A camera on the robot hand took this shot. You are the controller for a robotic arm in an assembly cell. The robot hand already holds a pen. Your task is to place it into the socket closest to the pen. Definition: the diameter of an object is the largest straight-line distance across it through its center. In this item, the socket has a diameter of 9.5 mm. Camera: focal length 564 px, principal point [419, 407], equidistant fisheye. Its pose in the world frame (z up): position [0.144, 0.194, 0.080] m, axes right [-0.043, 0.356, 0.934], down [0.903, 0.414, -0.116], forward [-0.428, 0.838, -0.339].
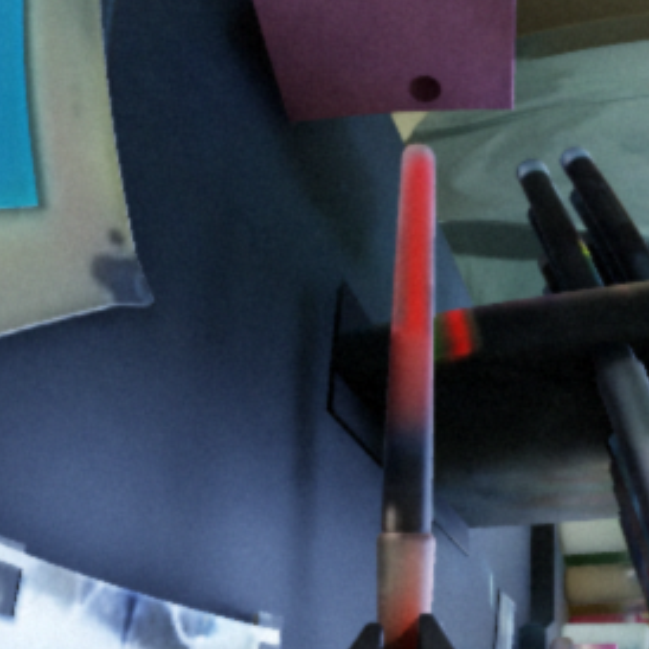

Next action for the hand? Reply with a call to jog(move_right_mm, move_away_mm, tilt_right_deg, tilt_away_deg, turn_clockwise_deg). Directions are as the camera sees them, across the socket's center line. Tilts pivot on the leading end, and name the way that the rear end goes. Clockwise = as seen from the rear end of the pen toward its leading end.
jog(0.3, 1.8, -2, -14, 0)
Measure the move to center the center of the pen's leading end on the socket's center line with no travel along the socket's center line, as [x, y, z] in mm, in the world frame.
[0.0, 1.8, -0.5]
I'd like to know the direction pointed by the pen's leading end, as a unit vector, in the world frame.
[-0.97, -0.22, 0.07]
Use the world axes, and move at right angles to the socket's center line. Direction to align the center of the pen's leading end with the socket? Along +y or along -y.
+y
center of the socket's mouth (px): [424, 89]
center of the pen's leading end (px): [418, 150]
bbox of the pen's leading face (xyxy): [403, 140, 433, 159]
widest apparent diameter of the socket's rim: 33 px
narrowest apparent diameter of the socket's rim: 26 px
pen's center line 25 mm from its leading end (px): [415, 237]
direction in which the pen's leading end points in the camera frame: [0.03, -0.98, 0.21]
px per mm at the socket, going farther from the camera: 2.8
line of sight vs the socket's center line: 31°
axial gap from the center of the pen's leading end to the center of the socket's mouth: 32.5 mm
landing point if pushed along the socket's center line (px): [424, 83]
